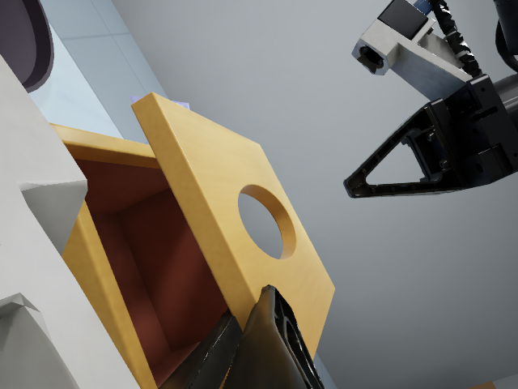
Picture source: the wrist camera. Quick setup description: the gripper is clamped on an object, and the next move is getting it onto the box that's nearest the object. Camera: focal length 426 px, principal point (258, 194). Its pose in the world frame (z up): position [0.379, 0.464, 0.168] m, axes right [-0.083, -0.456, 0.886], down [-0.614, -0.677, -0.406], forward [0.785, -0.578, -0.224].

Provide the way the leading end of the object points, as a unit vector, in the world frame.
[-0.05, -0.05, -1.00]

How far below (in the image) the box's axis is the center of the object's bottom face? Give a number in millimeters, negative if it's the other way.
0

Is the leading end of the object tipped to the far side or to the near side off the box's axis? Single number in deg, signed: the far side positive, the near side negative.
0

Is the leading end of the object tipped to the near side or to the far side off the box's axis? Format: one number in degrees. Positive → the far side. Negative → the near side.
0

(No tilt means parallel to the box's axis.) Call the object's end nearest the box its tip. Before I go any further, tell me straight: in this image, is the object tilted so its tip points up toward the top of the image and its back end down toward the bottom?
No

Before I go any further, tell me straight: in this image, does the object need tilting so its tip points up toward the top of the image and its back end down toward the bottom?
Yes

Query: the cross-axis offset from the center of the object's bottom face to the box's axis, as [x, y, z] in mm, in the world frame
[-0.2, -0.2, 0.0]

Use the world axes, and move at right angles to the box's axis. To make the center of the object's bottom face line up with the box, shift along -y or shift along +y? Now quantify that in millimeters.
0 mm

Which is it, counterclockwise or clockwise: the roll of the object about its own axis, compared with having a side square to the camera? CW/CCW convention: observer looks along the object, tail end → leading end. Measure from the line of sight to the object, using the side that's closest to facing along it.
Clockwise
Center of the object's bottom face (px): (256, 230)
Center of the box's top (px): (202, 255)
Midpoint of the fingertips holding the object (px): (260, 307)
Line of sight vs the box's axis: 67°
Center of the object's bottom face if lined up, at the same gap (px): (256, 231)
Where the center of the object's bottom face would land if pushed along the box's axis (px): (202, 254)
